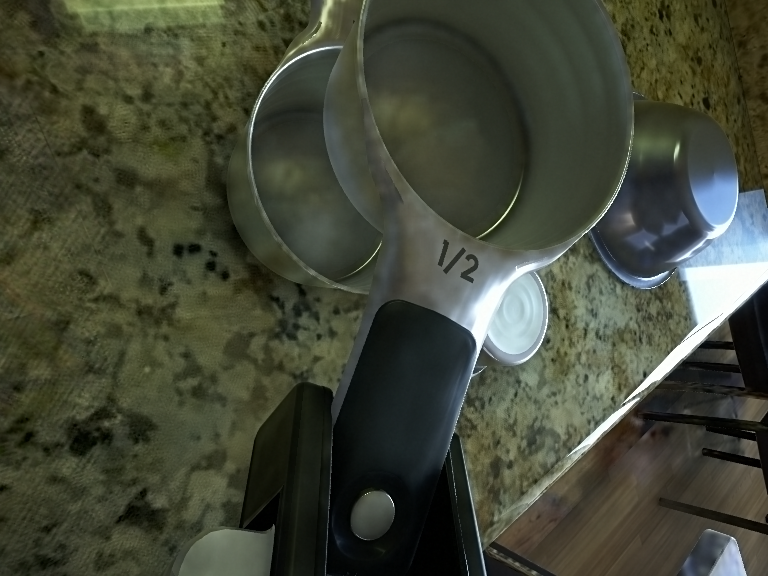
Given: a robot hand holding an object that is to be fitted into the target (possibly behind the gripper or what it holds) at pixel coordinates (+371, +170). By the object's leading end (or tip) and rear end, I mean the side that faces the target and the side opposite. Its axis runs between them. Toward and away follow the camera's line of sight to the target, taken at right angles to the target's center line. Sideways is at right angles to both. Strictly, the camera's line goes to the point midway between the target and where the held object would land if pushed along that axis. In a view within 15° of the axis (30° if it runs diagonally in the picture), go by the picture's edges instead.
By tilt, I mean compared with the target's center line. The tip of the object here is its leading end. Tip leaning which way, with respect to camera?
Away from the camera.
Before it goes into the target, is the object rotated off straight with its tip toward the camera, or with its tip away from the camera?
It's rotated with its tip away from the camera.
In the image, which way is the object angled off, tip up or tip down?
Tip down
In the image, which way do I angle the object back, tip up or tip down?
Tip up
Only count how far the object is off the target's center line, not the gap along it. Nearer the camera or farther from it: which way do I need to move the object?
Farther from it.
